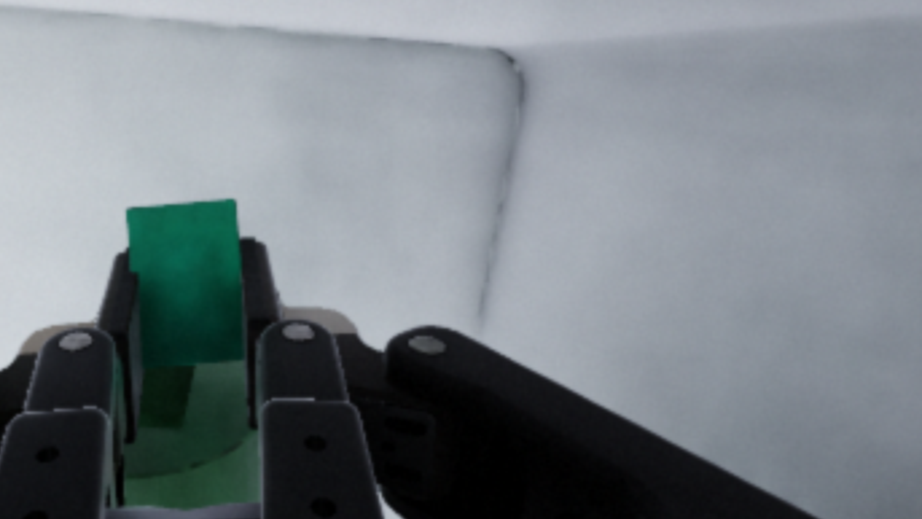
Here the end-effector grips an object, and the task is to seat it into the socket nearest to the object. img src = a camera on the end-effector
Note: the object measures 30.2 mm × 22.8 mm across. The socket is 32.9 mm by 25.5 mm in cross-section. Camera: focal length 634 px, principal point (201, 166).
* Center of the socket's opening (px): (137, 383)
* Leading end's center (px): (195, 348)
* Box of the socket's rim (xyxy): [62, 346, 198, 429]
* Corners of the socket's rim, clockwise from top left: (101, 346), (198, 351), (181, 429), (62, 421)
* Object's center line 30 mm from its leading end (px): (184, 215)
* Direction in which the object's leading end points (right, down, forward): [0.09, 0.99, -0.07]
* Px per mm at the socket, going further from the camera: 2.3
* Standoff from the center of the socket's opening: 11.2 mm
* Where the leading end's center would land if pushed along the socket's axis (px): (196, 393)
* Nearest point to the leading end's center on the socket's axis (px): (136, 339)
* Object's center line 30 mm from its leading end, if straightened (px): (195, 220)

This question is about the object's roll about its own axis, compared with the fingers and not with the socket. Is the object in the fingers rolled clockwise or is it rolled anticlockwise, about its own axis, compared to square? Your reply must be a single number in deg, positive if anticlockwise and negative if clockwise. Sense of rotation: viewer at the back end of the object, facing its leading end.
-0.8

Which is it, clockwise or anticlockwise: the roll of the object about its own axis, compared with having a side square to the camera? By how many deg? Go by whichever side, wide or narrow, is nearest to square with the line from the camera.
Clockwise, 2.5°

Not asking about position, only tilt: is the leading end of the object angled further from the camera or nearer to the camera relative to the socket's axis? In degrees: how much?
Nearer, 16.5°

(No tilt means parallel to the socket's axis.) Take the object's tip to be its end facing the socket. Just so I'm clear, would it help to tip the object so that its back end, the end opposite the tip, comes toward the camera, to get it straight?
Yes

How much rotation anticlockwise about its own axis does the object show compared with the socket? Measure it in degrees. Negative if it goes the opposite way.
5.5

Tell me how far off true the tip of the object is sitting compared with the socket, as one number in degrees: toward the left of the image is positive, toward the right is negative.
-3.9°

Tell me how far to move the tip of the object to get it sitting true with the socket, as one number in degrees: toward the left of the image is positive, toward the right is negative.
3.9°

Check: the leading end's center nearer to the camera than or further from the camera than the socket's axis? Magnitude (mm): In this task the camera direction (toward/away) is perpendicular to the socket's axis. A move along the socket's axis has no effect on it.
Nearer, 5.3 mm
